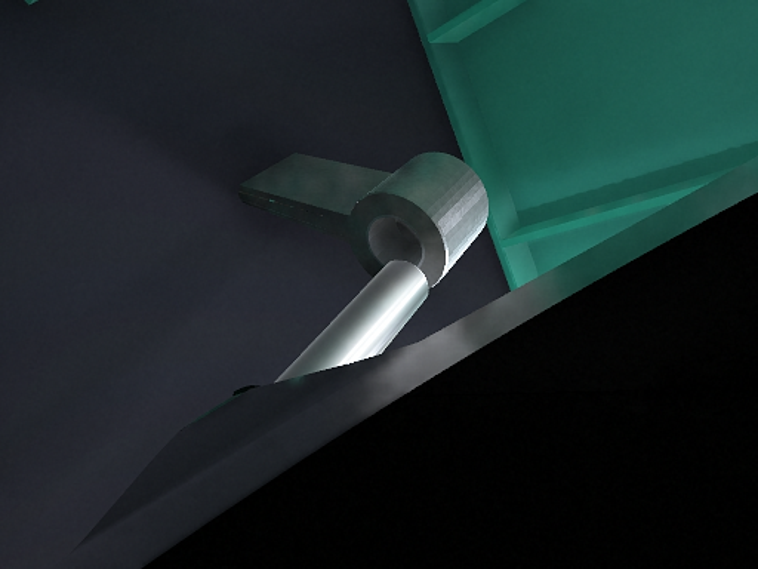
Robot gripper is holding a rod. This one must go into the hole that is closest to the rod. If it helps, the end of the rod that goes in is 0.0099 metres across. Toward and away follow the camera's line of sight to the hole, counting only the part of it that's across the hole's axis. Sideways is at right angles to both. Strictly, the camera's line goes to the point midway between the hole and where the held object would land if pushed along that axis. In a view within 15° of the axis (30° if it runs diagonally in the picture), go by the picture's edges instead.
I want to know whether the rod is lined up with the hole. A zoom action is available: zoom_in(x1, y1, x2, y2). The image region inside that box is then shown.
zoom_in(310, 180, 510, 380)
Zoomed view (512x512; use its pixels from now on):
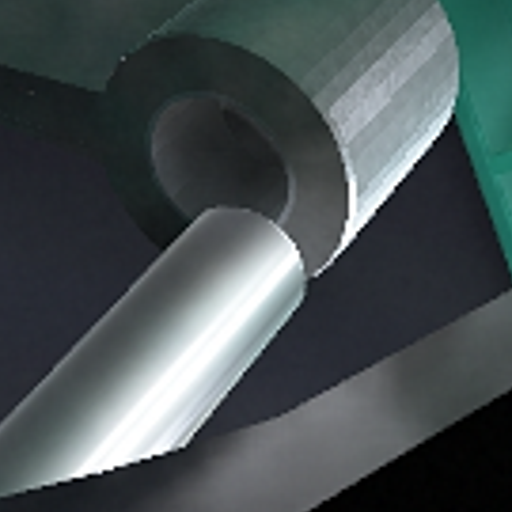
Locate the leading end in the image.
(253, 254)
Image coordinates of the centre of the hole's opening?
(218, 168)
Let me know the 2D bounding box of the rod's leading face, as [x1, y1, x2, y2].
[197, 199, 311, 308]
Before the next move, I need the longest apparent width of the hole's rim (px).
156 px
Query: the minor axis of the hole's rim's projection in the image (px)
116 px
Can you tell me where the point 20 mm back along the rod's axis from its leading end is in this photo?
(103, 424)
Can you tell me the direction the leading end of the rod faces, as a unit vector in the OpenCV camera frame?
[0.53, -0.57, 0.63]
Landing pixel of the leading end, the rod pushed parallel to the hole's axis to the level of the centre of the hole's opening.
(261, 246)
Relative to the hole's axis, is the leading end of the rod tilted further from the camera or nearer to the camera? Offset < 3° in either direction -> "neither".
nearer
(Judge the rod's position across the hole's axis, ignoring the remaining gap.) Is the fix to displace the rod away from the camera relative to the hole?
No
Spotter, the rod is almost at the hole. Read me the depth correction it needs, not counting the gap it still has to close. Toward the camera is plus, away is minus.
+3 mm
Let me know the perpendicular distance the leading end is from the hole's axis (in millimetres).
7 mm
